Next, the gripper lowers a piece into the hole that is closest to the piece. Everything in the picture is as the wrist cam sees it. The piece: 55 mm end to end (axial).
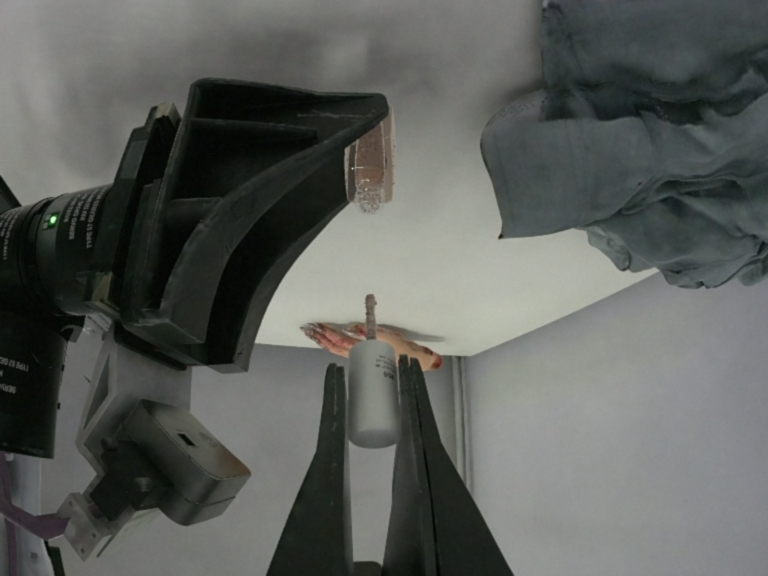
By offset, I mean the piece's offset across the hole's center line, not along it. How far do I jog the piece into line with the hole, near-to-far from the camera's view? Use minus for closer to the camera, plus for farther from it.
-2 mm
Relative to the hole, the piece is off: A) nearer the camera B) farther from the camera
B
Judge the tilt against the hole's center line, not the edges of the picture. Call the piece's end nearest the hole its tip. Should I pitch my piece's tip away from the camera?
No.
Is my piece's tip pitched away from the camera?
Yes.
